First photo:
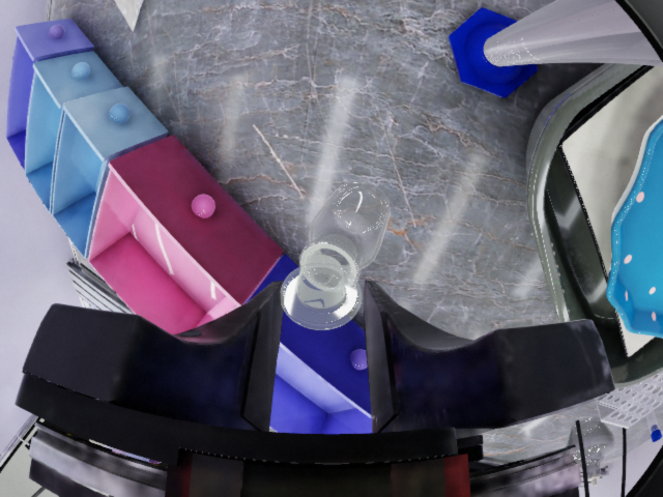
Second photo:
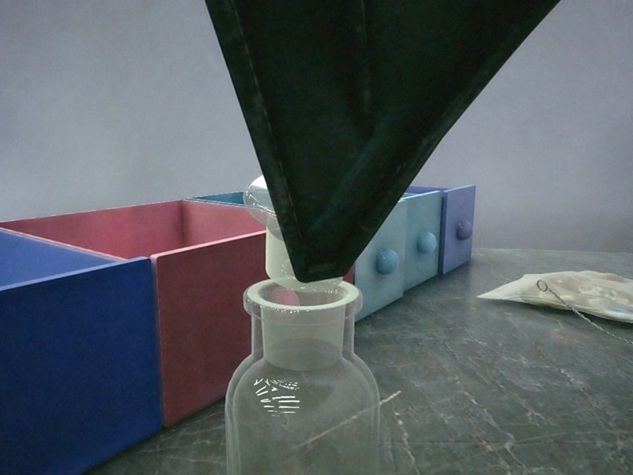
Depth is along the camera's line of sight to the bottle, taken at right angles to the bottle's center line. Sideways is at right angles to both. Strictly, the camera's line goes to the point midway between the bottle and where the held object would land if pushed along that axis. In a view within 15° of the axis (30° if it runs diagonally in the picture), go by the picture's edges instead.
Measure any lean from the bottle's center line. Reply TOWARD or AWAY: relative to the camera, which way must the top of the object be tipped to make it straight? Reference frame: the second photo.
AWAY

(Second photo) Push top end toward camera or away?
away

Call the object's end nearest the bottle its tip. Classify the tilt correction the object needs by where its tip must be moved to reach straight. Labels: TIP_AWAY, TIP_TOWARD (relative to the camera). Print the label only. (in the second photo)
TIP_TOWARD

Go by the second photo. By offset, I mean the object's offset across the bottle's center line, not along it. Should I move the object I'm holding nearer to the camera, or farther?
I should move it nearer.

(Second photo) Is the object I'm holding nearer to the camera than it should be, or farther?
It's farther than it should be.

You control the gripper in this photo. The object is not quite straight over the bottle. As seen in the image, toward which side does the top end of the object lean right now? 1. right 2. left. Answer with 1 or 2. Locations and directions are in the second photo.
1

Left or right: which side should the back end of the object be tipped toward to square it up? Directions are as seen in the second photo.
Left
